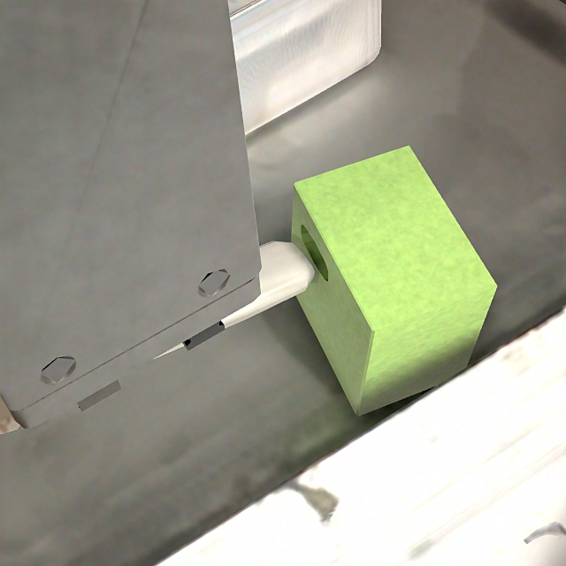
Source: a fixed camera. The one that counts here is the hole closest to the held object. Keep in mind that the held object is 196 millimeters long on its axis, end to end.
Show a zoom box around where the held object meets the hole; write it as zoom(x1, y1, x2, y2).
zoom(250, 170, 370, 290)
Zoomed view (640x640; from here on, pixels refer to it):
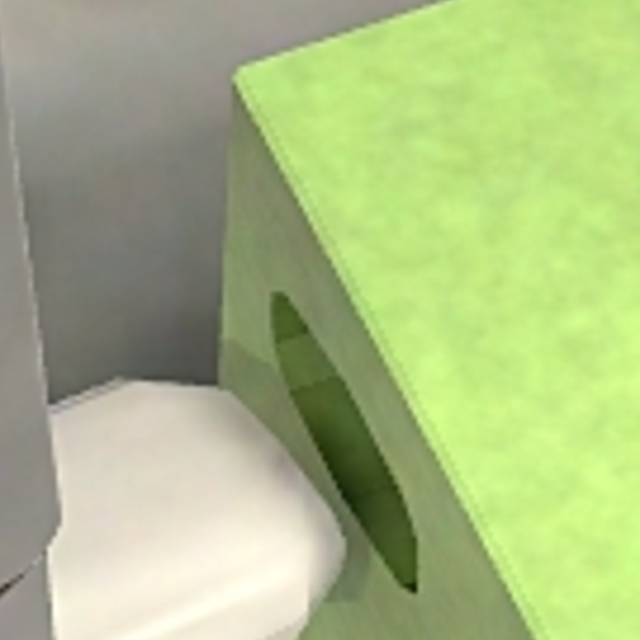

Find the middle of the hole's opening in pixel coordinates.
(343, 440)

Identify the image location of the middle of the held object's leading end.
(293, 472)

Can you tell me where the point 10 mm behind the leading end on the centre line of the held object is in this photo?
(146, 535)

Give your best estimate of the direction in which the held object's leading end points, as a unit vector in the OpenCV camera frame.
[0.85, -0.37, 0.37]

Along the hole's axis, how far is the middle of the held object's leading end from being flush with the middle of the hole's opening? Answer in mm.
3.0 mm

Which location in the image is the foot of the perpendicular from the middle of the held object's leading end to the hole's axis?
(296, 457)

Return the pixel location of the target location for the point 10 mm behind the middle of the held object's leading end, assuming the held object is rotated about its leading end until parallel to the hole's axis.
(133, 526)

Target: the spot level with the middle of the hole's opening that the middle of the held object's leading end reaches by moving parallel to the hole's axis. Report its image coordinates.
(340, 456)

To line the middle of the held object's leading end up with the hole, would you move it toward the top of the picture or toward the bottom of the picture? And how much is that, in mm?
Up, 0.8 mm

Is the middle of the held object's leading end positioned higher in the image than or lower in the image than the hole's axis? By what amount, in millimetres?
Lower, 0.8 mm

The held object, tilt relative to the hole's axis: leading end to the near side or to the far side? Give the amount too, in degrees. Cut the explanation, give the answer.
Far side, 9°

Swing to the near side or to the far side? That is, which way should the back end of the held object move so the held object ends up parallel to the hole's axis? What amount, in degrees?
Far side, 9°

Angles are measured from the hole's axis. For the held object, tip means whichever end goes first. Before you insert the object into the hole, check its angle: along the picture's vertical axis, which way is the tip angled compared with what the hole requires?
Up
